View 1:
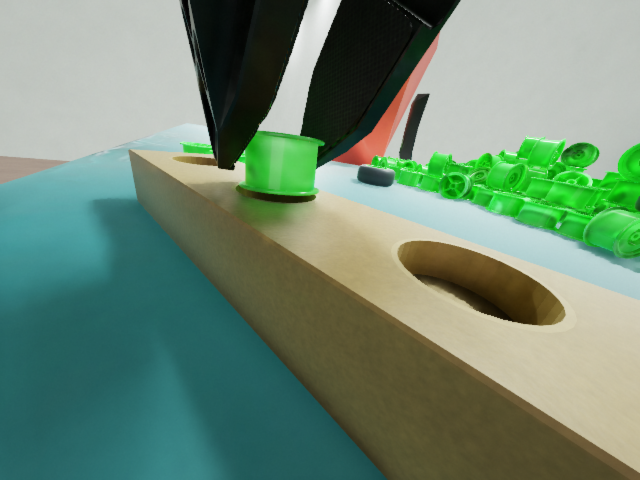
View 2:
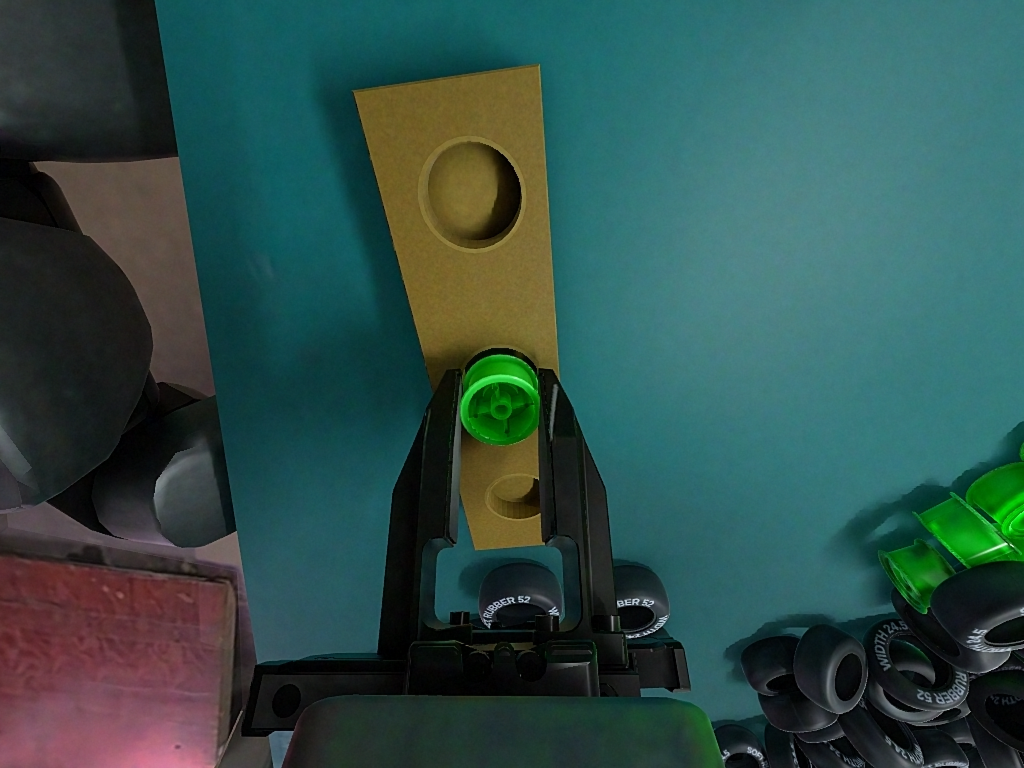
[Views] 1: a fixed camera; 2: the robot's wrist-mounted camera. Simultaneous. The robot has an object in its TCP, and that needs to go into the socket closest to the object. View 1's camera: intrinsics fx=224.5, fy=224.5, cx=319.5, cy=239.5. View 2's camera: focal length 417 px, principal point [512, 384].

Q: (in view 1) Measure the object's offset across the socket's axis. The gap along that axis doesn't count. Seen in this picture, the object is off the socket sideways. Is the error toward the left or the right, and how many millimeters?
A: Toward the right, 1.0 mm
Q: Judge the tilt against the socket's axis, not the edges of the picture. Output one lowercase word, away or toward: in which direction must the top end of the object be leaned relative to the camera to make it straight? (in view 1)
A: toward
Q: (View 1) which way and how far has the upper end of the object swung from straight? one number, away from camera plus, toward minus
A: +5°
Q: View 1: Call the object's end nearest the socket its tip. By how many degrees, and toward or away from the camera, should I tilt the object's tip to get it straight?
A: 5 degrees, away from the camera.
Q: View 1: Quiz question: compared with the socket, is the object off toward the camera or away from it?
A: Toward it
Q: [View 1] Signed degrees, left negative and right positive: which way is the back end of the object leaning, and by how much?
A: -2°
